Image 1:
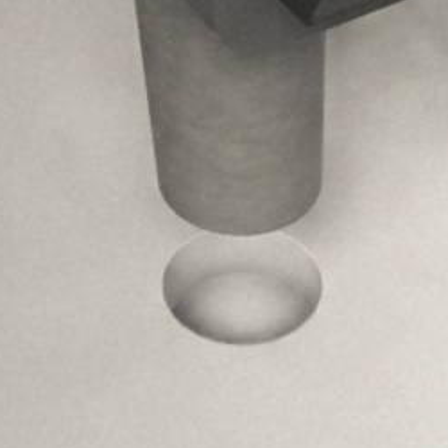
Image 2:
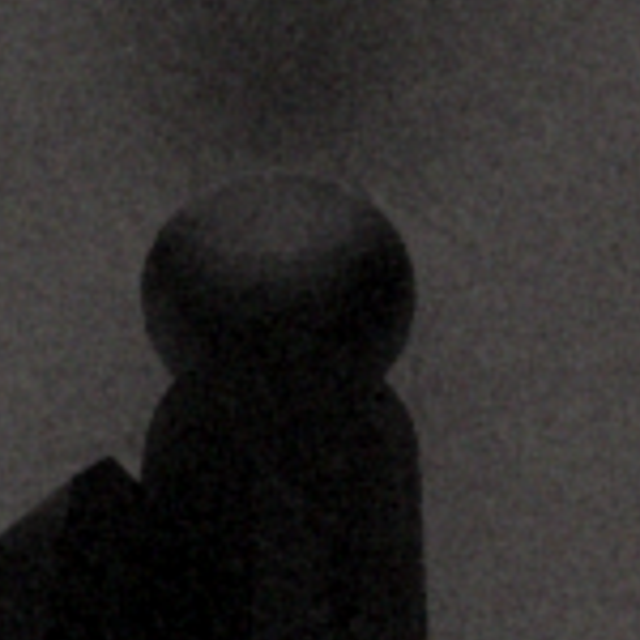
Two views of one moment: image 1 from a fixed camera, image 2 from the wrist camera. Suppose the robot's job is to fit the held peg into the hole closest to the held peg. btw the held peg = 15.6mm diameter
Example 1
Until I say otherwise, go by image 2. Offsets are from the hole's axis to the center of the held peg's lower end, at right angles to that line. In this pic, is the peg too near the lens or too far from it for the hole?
Too far
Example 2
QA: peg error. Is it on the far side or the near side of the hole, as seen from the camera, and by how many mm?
Far side, 2 mm
